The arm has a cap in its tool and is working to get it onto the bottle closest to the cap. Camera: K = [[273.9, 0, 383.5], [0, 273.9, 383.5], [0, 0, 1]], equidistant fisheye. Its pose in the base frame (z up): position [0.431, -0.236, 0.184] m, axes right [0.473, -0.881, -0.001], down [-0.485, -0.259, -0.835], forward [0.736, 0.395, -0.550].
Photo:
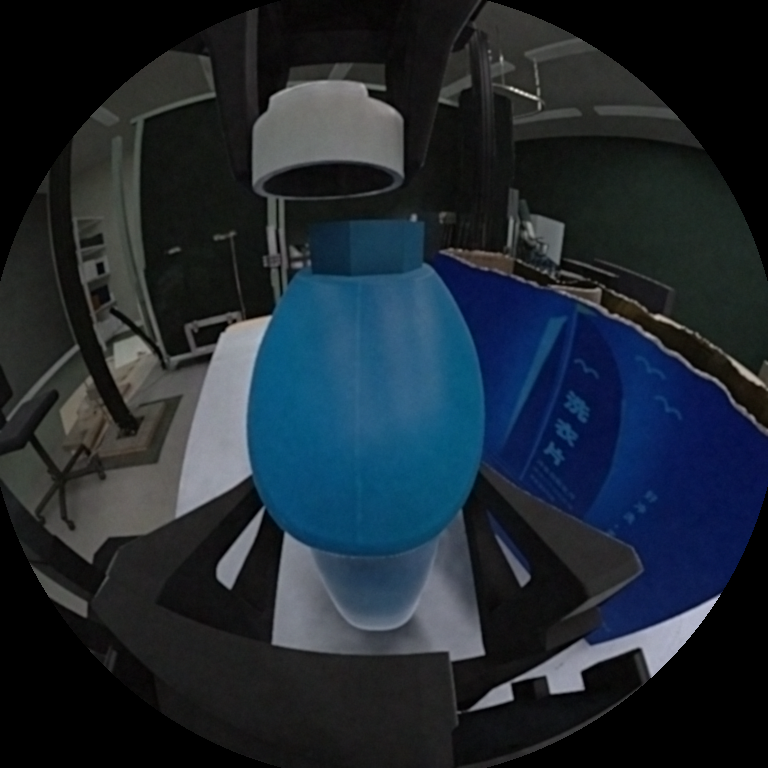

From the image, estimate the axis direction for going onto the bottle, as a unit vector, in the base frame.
[0.00, 0.00, -1.00]

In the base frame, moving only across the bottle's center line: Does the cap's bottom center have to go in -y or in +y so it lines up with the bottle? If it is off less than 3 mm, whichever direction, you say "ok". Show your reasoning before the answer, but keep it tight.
Move right ≈ 7.4 mm, along [0.58, -0.81, 0.00]
Move away from the camera ≈ 2.3 mm, along [0.81, 0.58, 0.00]
y: 7.4 × -0.81 + 2.3 × 0.58 = -4.7 mm
=> -y

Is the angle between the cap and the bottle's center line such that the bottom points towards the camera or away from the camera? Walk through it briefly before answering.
Bottom at (328, 184)
20 mm back along its center line: (329, 108)
If it were straight, that would be at (328, 104)
The difference has a component of 3.6 px away from the camera
At about 1.65 px/mm, that's 3.6 / 1.65 = 2.2 mm
Its top leans asin(2.2 / 20) = 6° that way, so its bottom points towards the camera
=> towards

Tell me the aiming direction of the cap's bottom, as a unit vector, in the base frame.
[-0.09, -0.06, -0.99]

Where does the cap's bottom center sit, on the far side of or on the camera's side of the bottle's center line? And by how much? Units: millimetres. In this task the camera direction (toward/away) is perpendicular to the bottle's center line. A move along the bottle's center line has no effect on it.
Hard to tell from this view: probably between 7.0 mm to the camera's side and 9.0 mm to the far side. A closer look or another angle would help.
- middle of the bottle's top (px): (363, 221)
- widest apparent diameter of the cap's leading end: 150 px
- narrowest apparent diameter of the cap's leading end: 37 px
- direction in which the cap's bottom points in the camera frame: [0.01, 0.89, 0.46]
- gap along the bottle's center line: 8.8 mm
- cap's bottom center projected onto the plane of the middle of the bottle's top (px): (329, 222)
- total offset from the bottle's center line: 7.8 mm
